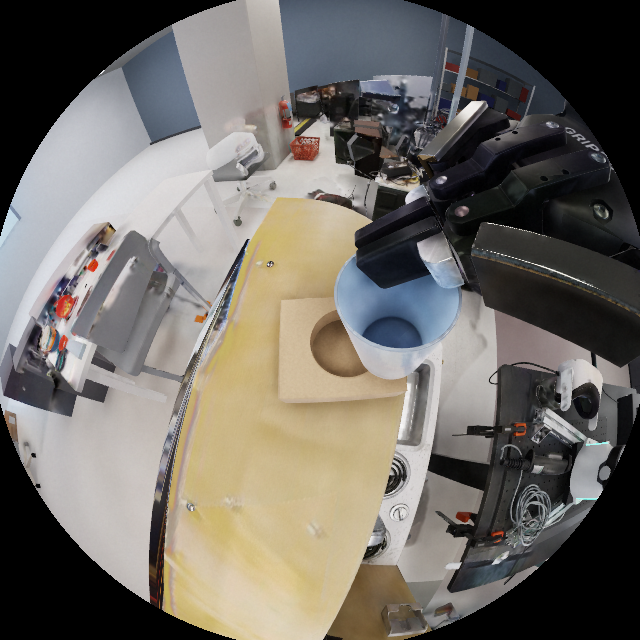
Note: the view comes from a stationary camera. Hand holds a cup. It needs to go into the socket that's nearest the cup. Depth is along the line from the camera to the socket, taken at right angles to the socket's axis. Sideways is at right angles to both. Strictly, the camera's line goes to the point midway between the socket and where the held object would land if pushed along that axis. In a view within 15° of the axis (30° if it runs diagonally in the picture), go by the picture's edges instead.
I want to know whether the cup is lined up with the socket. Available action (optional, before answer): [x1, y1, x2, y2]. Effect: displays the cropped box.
[270, 240, 490, 460]
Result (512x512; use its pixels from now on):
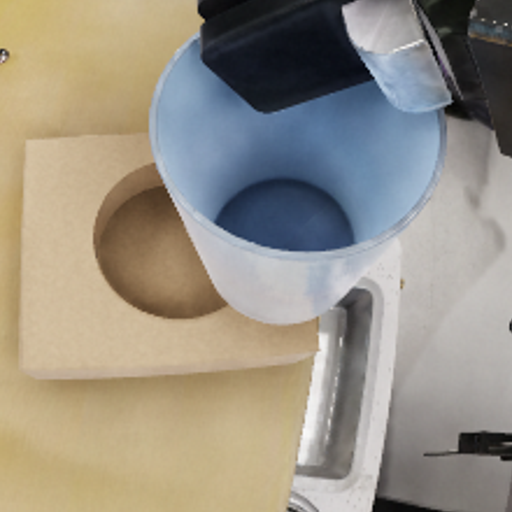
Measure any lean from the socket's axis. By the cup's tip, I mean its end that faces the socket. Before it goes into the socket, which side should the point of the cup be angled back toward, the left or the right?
It should be angled back toward the left.
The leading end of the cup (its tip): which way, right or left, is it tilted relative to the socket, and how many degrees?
Right, 10°
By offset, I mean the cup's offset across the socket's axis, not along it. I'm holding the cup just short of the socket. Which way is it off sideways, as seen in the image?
Right.
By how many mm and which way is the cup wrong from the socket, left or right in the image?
27 mm right
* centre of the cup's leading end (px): [282, 248]
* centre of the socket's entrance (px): [178, 235]
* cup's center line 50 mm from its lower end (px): [294, 157]
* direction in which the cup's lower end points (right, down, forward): [0.24, 0.43, 0.87]
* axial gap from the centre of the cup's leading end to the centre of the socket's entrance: 4 mm
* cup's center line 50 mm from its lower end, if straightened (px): [345, 156]
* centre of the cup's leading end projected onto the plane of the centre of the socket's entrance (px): [278, 253]
